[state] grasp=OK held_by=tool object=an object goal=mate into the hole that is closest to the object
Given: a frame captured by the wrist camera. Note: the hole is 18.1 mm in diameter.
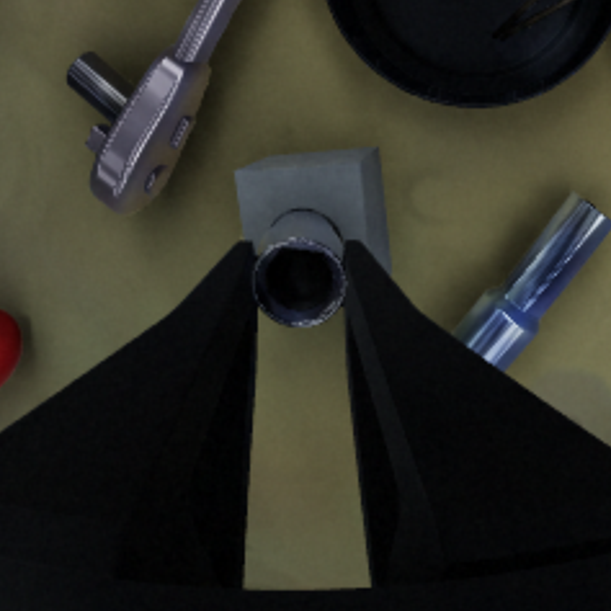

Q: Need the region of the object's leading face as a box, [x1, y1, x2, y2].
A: [269, 210, 335, 273]
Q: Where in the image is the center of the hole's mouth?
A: [304, 247]
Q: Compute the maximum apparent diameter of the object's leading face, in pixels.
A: 66
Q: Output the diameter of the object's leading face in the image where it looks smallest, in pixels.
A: 62
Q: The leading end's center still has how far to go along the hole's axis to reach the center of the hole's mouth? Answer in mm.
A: 3 mm
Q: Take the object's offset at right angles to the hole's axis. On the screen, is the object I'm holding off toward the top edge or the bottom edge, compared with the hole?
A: top
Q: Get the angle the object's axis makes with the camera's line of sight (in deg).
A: 18
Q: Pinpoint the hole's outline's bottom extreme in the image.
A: [305, 285]
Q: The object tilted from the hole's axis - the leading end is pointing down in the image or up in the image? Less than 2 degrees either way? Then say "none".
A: none
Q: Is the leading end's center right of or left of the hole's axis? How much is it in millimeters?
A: 0 mm
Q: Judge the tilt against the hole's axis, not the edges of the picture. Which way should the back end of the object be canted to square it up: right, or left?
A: It should be canted left.
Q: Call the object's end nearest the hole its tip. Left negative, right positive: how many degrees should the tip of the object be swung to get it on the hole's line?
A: 15°
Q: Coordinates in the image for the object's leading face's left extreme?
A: [269, 242]
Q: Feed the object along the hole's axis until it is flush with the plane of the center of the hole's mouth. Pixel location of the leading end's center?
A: [306, 238]
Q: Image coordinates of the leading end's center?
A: [302, 242]
